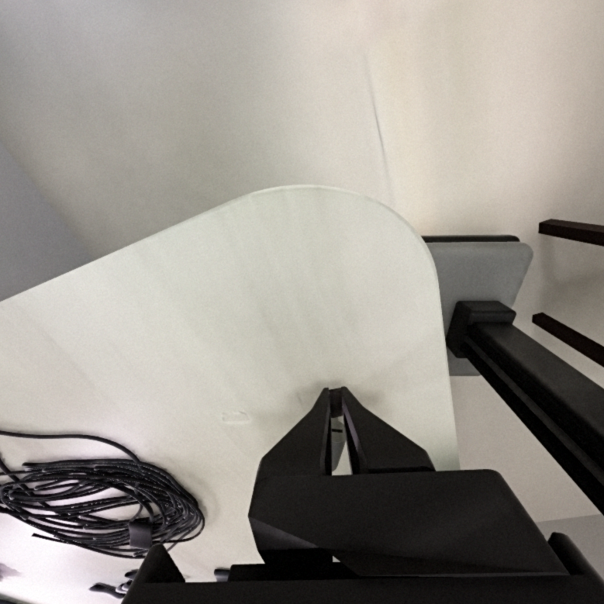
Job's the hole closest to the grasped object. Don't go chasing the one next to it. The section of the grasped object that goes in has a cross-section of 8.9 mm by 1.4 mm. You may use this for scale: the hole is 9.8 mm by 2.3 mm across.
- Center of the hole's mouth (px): (335, 430)
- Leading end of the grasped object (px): (337, 416)
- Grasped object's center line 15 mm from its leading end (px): (335, 396)
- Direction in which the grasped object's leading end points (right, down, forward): [0.11, 0.93, 0.35]
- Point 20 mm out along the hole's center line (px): (341, 409)
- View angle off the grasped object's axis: 49°
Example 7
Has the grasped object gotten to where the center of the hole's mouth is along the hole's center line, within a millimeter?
No
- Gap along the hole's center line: 16.0 mm
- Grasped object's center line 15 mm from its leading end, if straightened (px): (341, 399)
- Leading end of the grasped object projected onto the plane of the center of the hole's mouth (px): (332, 433)
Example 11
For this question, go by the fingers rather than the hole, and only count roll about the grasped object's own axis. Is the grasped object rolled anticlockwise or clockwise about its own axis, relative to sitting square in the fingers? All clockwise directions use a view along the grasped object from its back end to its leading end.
Anticlockwise
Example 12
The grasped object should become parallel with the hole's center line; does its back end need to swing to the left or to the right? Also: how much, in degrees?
Right, 17°
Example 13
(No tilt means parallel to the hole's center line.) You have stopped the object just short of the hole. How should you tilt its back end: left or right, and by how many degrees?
Right, 17°
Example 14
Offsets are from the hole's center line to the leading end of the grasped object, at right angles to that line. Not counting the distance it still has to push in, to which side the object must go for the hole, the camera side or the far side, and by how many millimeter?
To the far side, 2.9 mm.
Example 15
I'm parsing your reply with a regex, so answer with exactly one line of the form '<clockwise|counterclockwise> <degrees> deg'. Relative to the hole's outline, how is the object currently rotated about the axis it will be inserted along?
counterclockwise 9 deg
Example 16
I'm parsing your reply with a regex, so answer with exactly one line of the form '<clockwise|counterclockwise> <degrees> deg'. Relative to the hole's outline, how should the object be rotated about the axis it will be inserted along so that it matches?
clockwise 9 deg
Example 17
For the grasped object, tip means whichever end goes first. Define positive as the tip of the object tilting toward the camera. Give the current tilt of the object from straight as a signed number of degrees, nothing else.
4
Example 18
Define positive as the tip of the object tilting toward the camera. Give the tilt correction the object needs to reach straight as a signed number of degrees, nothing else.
-4
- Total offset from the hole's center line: 3.2 mm
